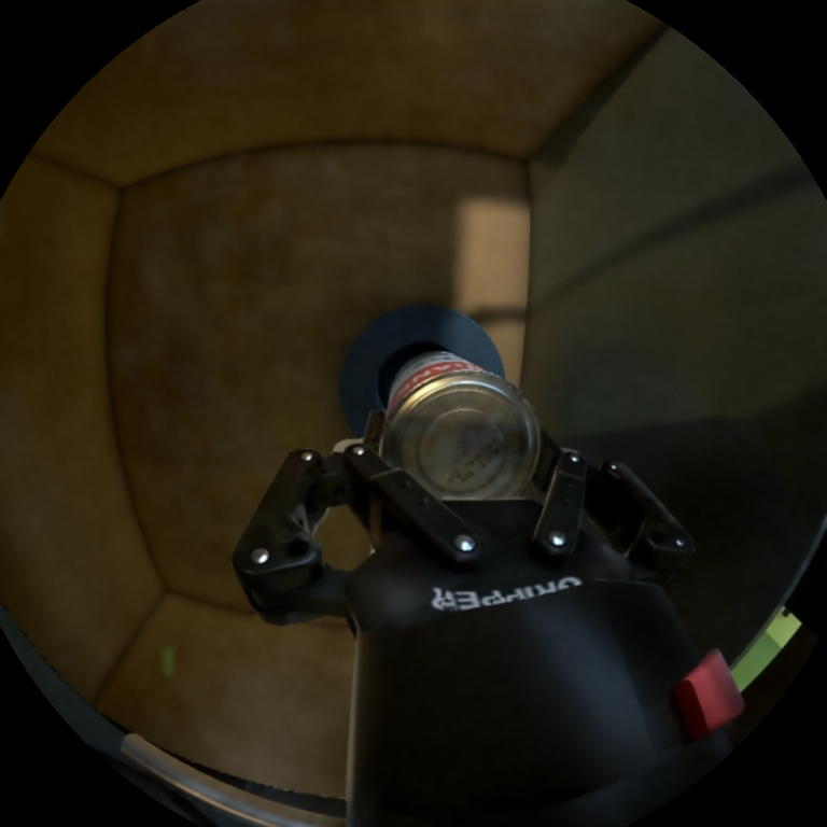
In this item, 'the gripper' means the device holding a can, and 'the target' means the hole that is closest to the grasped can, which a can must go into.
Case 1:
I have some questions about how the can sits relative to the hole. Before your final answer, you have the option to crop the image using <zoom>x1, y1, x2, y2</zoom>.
<zoom>330, 320, 520, 510</zoom>
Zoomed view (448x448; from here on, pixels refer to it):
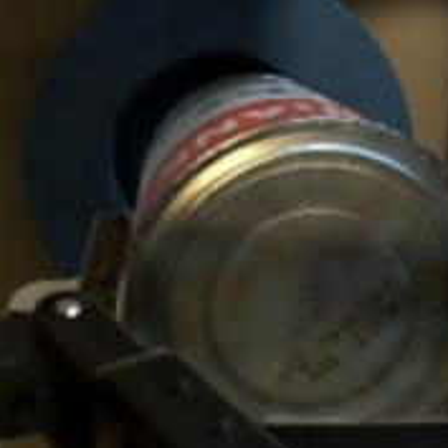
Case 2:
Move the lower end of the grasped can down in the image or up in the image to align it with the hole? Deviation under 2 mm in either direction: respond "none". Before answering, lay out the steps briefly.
Leading end at (254, 188), hole at (222, 166)
Gap along the axis ≈ 3.6 mm
Pushed straight in, it lands at (252, 186)
Its miss has a component of 20.4 px down in the image
Scale that way ≈ 2.95 px/mm
Offset = 20.4 / 2.95 = 6.9 mm
Final answer: up
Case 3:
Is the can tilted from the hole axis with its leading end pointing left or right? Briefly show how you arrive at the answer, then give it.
Leading end at (254, 188)
50 mm back along its center line: (274, 229)
If it were straight, that would be at (279, 228)
The difference has a component of 4.9 px left
At about 3.71 px/mm, that's 4.9 / 3.71 = 1.3 mm
Its back end leans asin(1.3 / 50) = 1° that way, so its leading end points right
Final answer: right
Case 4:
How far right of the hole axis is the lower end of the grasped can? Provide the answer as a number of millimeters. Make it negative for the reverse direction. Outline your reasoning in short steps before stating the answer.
Leading end at (254, 188), hole at (222, 166)
Gap along the axis ≈ 3.6 mm
Pushed straight in, it lands at (252, 186)
Its miss has a component of 30.3 px right
Scale that way ≈ 2.99 px/mm
Offset = 30.3 / 2.99 = 10.1 mm
Final answer: 10.1
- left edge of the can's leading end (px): (140, 189)
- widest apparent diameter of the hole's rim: 227 px
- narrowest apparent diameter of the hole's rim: 221 px
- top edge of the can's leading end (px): (255, 74)
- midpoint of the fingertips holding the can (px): (290, 243)
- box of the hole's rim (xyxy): [108, 51, 334, 274]
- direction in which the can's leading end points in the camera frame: [-0.03, -0.26, 0.97]
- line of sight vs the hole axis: 12 degrees
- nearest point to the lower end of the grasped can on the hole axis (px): (223, 168)
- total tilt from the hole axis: 2 degrees
